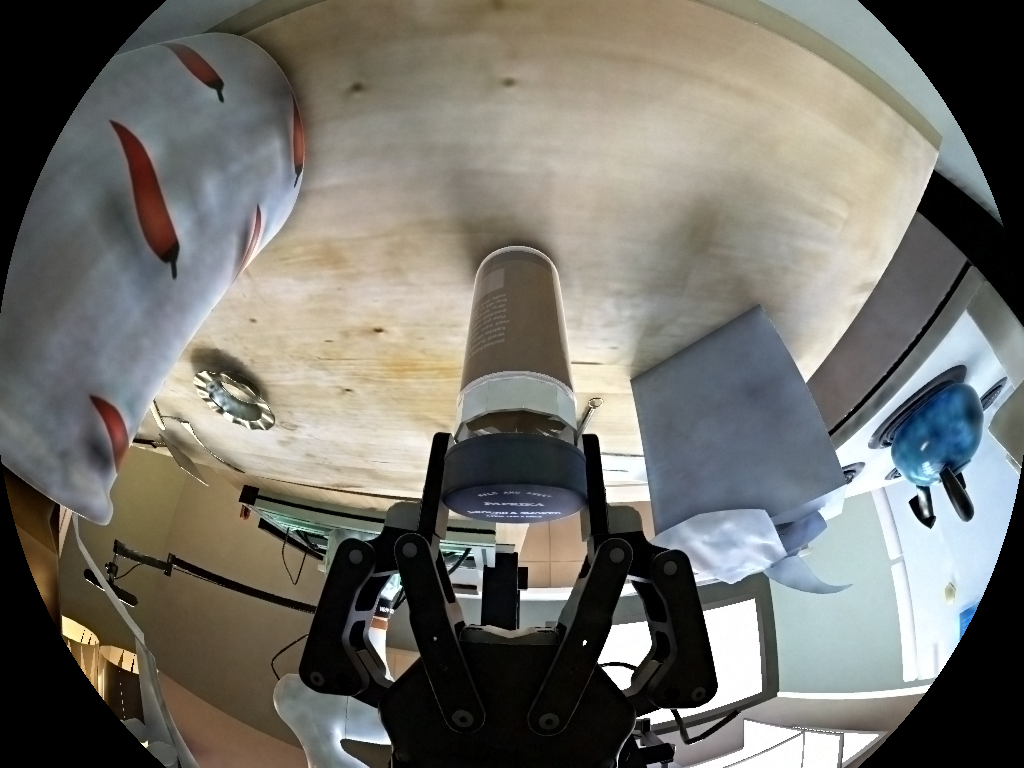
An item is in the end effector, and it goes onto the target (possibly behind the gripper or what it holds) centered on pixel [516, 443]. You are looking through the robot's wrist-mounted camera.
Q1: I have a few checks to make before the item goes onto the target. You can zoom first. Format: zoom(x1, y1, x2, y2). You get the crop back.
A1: zoom(400, 380, 600, 580)
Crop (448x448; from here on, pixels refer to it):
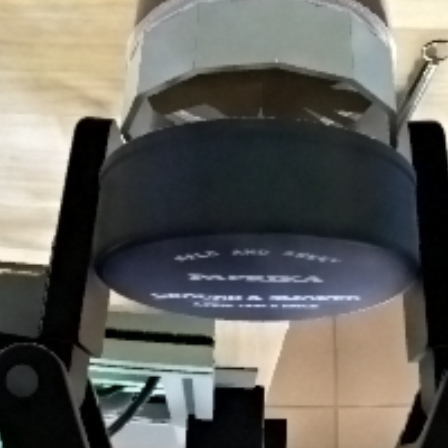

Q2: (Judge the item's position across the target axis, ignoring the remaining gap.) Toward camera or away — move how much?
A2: 5 mm toward the camera.

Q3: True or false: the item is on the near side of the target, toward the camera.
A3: False

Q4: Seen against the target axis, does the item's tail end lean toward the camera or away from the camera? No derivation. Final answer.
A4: Away

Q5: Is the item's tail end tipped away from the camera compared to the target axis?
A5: Yes

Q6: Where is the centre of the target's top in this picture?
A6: x=260, y=141

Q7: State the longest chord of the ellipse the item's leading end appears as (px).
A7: 318

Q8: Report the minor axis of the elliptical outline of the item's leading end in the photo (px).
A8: 126

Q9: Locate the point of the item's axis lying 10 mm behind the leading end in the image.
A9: x=256, y=248

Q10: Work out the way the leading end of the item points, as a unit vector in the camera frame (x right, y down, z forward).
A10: [0.02, -0.81, 0.59]

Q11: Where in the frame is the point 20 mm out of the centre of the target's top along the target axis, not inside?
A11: x=257, y=256

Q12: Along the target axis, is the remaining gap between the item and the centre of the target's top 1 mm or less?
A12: No

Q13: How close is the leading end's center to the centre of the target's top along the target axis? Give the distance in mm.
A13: 7 mm

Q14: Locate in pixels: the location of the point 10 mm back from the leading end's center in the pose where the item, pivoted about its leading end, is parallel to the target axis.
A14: x=256, y=248

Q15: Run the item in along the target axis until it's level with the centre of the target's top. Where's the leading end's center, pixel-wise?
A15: x=258, y=155

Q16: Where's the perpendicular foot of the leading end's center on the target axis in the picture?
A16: x=259, y=178

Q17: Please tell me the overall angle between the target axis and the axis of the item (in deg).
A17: 2

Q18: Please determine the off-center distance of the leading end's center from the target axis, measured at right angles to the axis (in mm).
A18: 5
